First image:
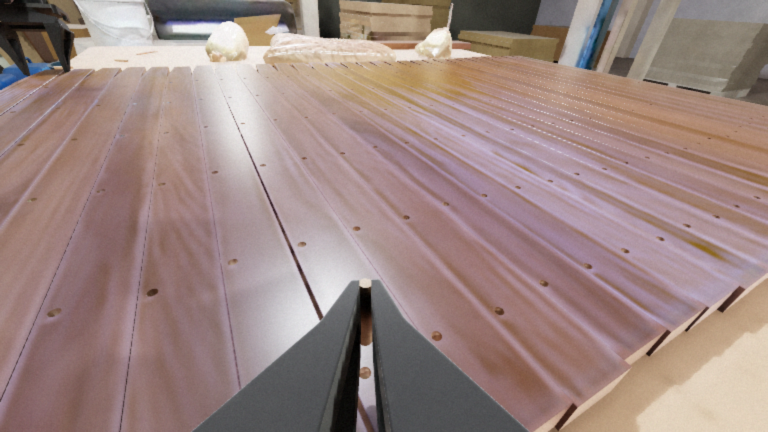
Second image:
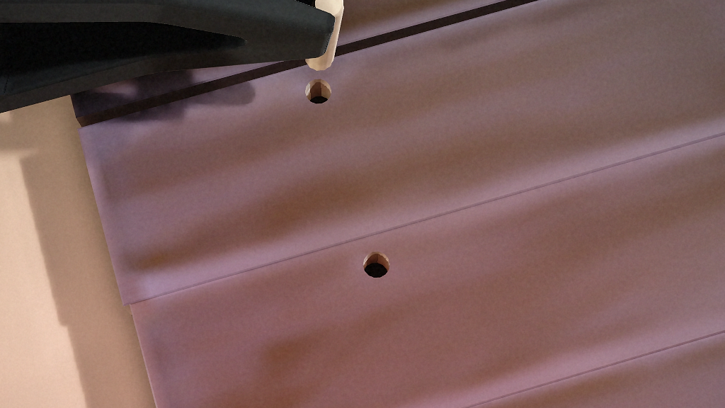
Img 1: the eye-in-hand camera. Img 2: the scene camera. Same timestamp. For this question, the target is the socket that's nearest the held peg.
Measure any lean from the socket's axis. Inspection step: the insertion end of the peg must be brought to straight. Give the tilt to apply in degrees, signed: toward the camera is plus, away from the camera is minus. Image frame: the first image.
-4°

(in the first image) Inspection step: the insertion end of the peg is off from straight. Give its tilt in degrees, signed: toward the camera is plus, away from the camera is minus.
4°

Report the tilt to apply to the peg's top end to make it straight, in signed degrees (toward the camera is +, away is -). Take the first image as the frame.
+4°
